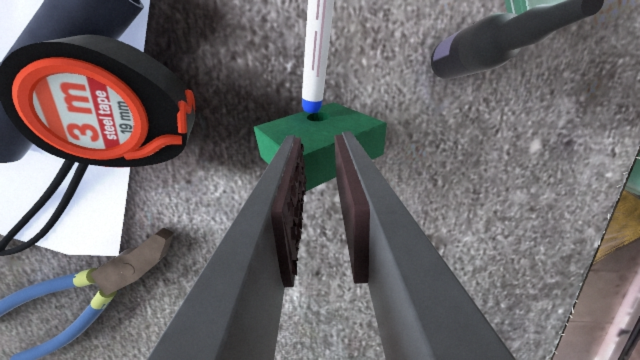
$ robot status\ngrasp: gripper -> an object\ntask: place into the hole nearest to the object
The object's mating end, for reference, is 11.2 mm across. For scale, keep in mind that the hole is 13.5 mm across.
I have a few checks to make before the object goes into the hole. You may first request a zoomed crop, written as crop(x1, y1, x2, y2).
crop(250, 20, 360, 130)
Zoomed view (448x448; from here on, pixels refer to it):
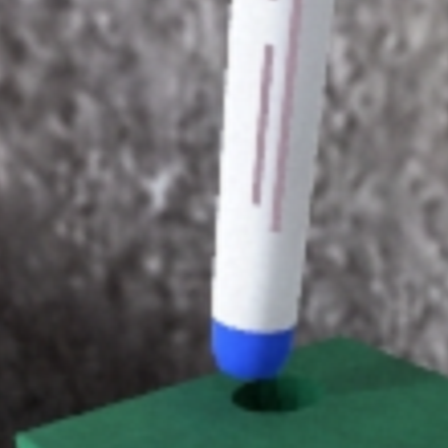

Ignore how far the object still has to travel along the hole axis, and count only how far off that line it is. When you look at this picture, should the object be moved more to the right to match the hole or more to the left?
right

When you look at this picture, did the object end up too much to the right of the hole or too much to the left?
left

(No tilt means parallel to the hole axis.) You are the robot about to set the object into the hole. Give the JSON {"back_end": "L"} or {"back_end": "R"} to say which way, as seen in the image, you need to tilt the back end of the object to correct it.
{"back_end": "L"}

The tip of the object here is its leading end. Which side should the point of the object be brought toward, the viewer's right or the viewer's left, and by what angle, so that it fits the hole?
The viewer's right, 10°

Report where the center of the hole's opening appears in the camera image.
(278, 394)

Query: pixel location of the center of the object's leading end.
(248, 378)

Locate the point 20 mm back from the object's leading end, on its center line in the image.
(262, 228)

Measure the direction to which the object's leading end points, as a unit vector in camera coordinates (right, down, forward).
[-0.11, 0.79, 0.60]

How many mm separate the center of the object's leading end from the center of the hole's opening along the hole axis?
2.9 mm

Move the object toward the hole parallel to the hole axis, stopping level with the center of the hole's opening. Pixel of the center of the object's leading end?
(250, 398)
